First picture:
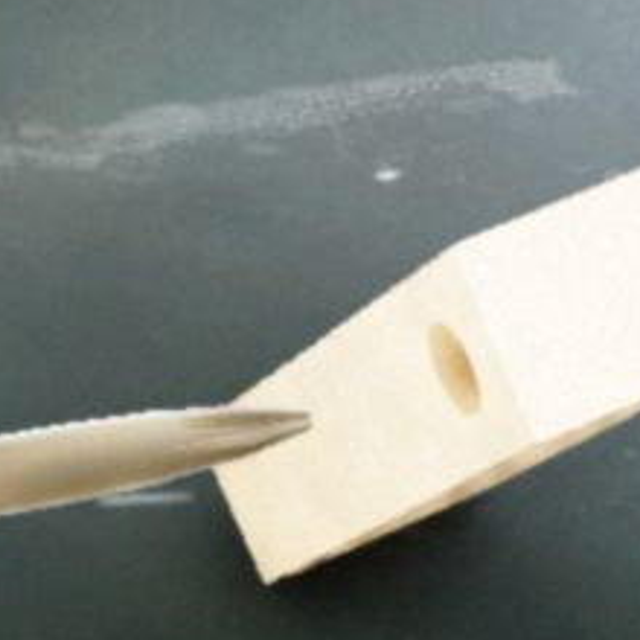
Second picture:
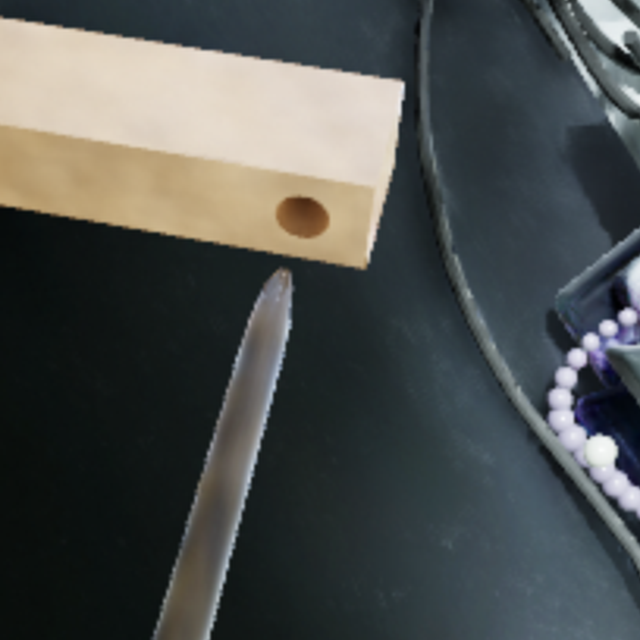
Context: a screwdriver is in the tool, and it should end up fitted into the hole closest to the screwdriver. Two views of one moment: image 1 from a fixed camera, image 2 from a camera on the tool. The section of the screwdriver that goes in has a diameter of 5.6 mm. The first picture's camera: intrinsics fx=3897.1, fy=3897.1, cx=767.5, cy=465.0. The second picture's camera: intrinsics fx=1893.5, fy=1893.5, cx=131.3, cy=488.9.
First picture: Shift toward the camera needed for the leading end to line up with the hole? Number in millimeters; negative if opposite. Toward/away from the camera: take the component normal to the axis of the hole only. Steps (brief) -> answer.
The first picture: leading end at (311, 419), hole at (454, 369)
The second picture: leading end at (284, 271), hole at (302, 217)
Let g be the gap along the axis, d the offset away from the first picture's camera, and s the offset downward in the first picture
s ≈ -0.8 mm
In the first picture it looks 12.0 mm out along the axis: 0.94 g + 0.35 d = 12.0
In the second picture it looks -0.3 mm across the axis (right is positive): -0.99 d + 0.1 s = -0.3
Solving: g = 12.7 mm, d = 0.2 mm
=> 0.2

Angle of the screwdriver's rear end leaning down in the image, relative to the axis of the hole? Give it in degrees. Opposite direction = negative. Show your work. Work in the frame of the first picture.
Leading end at (311, 419)
10 mm back along its center line: (191, 440)
If it were straight, that would be at (198, 466)
The difference has a component of 26.4 px up in the image
At about 12.79 px/mm, that's 26.4 / 12.79 = 2.1 mm
Its rear end leans asin(2.1 / 10) = 12° that way, so its leading end points down in the image
=> -12

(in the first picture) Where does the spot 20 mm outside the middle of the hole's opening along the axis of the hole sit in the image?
(234, 462)

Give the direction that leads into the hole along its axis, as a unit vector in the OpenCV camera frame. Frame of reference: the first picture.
[0.83, -0.37, 0.41]

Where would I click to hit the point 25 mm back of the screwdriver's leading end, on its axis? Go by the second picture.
(256, 369)

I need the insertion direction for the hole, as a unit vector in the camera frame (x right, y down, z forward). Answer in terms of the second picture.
[0.26, -0.76, 0.60]

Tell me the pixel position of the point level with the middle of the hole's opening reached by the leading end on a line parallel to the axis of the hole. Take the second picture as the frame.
(301, 213)

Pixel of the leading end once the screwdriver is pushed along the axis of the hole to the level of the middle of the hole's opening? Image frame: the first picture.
(449, 361)
